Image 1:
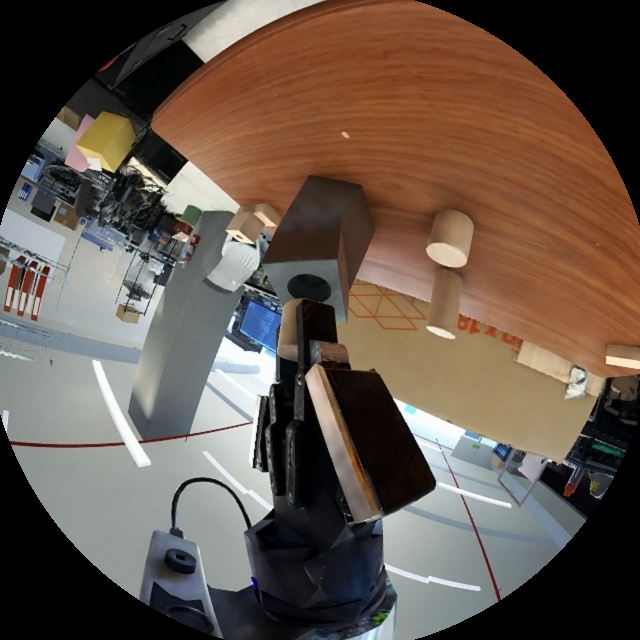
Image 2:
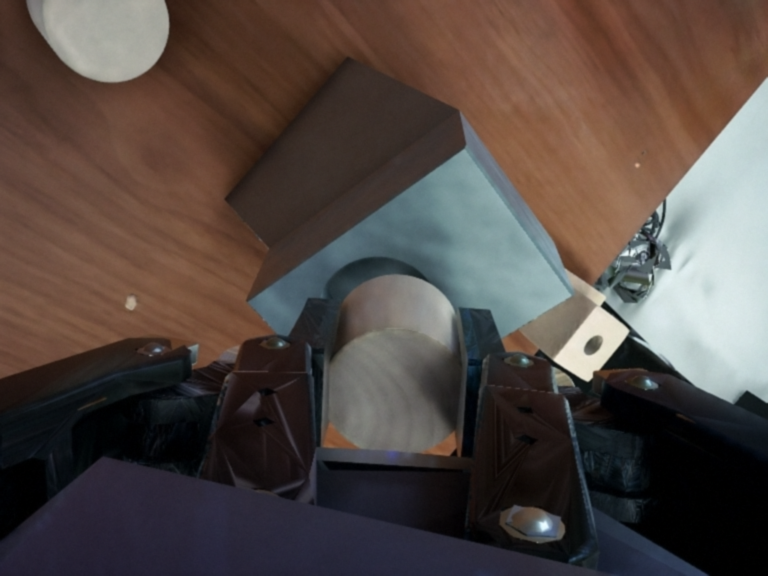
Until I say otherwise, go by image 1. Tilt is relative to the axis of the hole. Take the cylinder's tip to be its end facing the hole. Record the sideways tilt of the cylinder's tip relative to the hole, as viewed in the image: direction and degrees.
Left, 4.7°

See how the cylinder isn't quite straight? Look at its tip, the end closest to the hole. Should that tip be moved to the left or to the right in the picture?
Right

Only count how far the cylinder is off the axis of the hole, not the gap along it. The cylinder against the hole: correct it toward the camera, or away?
toward the camera

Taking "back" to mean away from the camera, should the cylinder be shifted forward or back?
forward

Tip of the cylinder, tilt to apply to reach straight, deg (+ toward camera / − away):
-1.9°

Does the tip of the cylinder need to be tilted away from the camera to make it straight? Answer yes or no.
yes
